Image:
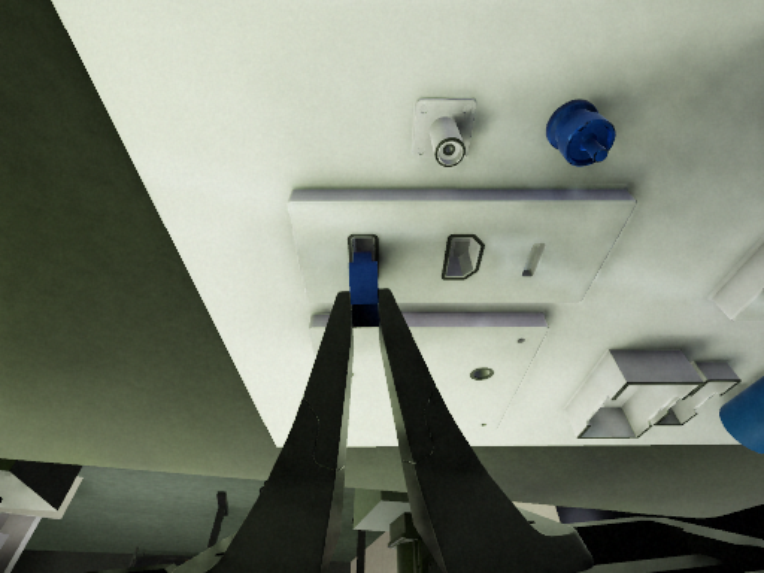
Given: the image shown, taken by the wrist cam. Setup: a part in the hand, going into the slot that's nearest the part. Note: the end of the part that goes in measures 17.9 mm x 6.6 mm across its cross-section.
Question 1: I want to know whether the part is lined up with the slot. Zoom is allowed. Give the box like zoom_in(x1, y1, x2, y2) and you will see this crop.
zoom_in(280, 210, 430, 360)
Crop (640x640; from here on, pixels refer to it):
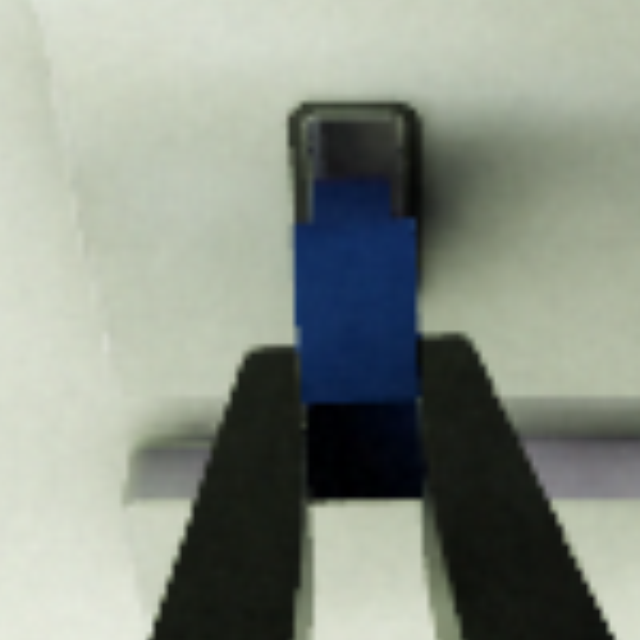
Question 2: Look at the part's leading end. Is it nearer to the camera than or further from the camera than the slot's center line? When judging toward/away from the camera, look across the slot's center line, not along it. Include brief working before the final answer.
Leading end at (352, 266), slot at (357, 208)
Gap along the axis ≈ 3.7 mm
Pushed straight in, it lands at (353, 239)
Its miss has a component of 30.4 px further from the camera
Scale that way ≈ 8.57 px/mm
Offset = 30.4 / 8.57 = 3.5 mm
Answer: further
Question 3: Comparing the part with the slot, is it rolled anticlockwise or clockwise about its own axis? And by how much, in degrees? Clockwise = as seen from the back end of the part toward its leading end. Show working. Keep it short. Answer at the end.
Across its leading end, its midline runs from (314, 268) to (390, 265)
Matched to the slot, that would run from (314, 268) to (390, 265)
So it's rolled about 0°
Answer: 0°
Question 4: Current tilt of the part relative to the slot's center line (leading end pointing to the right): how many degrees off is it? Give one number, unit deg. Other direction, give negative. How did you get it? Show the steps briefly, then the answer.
Leading end at (352, 266)
20 mm back along its center line: (360, 405)
If it were straight, that would be at (344, 439)
The difference has a component of 14.2 px to the right
At about 12.91 px/mm, that's 14.2 / 12.91 = 1.1 mm
Its back end leans asin(1.1 / 20) = 3° that way, so its leading end points to the left
Answer: -3
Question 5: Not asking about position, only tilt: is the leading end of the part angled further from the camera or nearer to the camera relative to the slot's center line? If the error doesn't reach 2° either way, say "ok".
further
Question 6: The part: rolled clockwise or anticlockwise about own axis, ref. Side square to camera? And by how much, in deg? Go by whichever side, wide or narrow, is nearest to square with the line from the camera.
clockwise, 1°
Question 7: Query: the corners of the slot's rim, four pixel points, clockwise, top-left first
(308, 119), (398, 118), (401, 289), (319, 290)
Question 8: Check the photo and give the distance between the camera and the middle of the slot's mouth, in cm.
13.7 cm
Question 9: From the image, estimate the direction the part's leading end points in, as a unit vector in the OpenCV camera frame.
[-0.07, -0.56, 0.82]
